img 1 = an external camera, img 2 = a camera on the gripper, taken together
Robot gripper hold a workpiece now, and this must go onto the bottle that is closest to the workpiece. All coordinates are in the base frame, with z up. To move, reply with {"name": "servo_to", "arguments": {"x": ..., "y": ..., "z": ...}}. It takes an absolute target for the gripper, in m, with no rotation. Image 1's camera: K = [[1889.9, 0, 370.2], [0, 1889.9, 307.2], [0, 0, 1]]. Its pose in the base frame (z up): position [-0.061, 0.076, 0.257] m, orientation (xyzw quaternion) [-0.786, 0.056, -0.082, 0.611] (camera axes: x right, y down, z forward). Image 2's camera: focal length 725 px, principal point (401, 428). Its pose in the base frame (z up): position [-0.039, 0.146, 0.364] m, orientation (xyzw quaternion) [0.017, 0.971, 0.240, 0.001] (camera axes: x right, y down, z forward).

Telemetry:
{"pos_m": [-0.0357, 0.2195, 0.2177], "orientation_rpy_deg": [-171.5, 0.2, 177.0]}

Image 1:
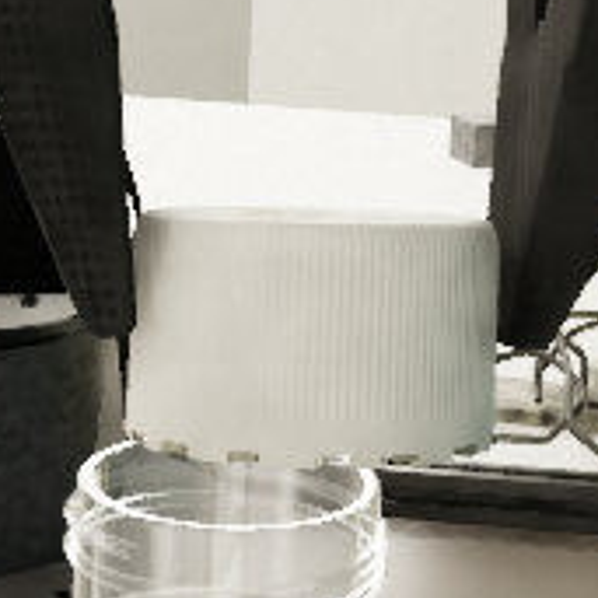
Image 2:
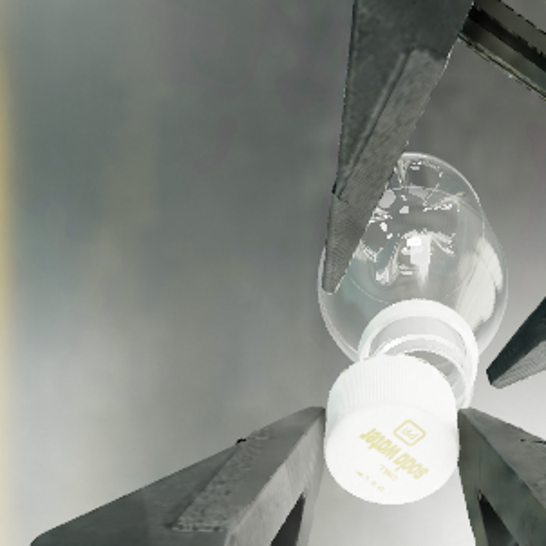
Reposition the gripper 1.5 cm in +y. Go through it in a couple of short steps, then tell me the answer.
Now at [-0.0357, 0.2195, 0.2177]
Move by [0.0000, 0.0150, 0.0000]
x: -0.0357 + 0.0000 = -0.0357
y: 0.2195 + 0.0150 = 0.2345
z: 0.2177 + 0.0000 = 0.2177
Answer: {"name": "servo_to", "arguments": {"x": -0.0357, "y": 0.2345, "z": 0.2177}}

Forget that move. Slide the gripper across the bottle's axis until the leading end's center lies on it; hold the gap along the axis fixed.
{"name": "servo_to", "arguments": {"x": -0.0426, "y": 0.2170, "z": 0.2177}}

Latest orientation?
[-171.5, 0.2, 177.0]
